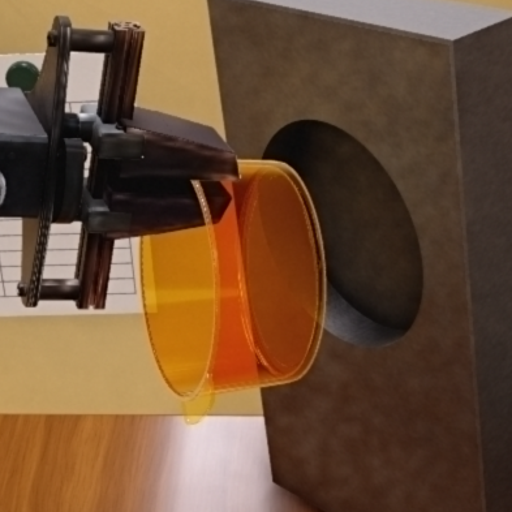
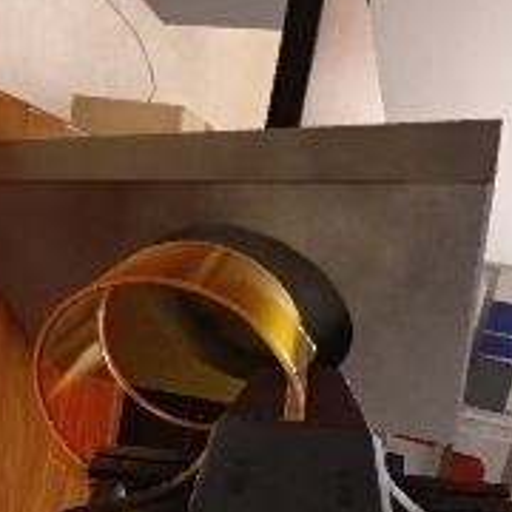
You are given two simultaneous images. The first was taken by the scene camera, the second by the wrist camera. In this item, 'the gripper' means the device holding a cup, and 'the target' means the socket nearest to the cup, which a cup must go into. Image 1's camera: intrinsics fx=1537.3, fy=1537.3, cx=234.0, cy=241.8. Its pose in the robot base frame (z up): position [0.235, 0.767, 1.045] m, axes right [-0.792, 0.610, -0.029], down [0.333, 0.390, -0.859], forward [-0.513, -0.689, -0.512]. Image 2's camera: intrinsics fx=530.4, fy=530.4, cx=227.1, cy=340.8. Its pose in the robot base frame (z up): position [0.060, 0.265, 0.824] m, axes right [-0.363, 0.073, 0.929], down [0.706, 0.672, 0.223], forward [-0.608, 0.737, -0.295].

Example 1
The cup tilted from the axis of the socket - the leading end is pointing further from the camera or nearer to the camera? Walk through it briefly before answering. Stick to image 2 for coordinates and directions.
If it were straight, the cup would be seen about 56° from end-on
It's seen about 34° from end-on
Its tail end leans 56 - 34 = 22° nearer to the camera, so its leading end points further from the camera
=> Further

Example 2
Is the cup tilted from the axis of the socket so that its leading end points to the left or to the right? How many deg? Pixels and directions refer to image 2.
Left, 1 deg
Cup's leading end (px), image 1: [282, 271]
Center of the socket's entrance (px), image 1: [336, 235]
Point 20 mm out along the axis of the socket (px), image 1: [293, 255]
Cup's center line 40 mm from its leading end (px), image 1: [175, 278]
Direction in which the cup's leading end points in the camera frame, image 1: [0.94, -0.06, 0.35]
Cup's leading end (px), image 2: [198, 342]
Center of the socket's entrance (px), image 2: [241, 315]
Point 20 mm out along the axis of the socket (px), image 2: [222, 353]
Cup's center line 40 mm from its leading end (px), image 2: [163, 408]
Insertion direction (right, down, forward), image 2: [0.36, -0.73, 0.58]
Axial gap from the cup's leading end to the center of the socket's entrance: 21.2 mm
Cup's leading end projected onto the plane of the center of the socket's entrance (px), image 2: [220, 303]
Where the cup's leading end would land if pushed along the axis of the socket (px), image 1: [327, 250]
